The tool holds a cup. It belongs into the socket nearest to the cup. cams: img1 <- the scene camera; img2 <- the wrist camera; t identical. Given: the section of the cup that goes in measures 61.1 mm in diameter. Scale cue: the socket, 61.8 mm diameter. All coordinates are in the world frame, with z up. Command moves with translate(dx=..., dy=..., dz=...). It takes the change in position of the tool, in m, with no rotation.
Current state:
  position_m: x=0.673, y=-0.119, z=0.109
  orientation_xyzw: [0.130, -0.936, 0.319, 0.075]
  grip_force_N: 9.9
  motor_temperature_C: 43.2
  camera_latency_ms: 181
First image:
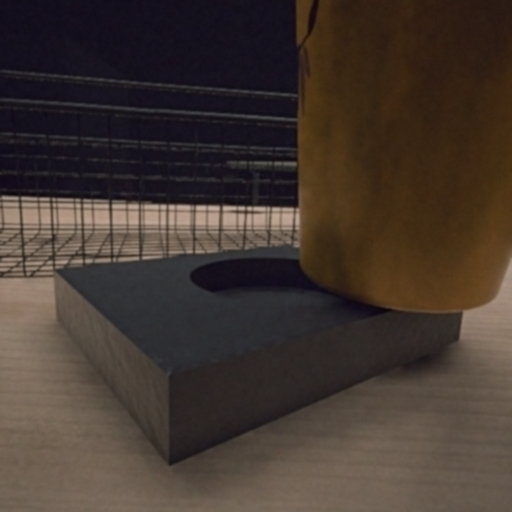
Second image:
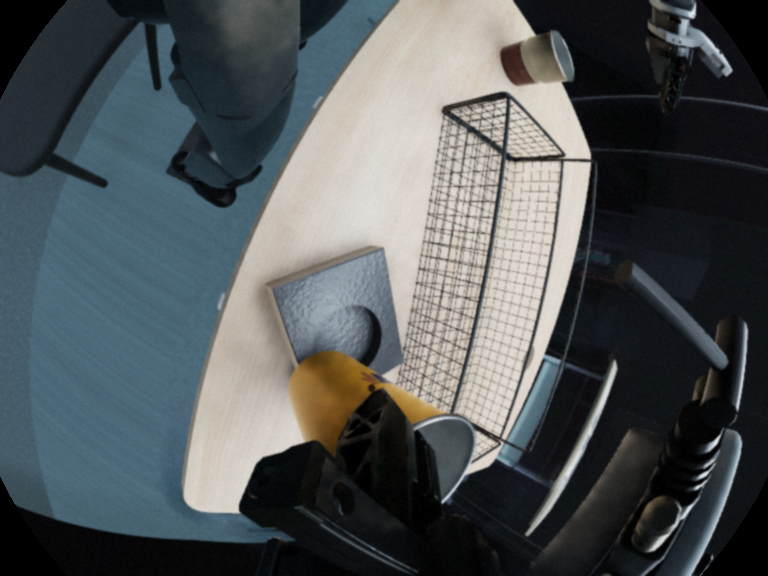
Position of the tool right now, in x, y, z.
x=0.673, y=-0.119, z=0.109

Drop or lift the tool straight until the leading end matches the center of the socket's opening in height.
translate(dx=0.000, dy=0.000, dz=-0.004)

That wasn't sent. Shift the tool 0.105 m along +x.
translate(dx=0.105, dy=0.000, dz=0.000)
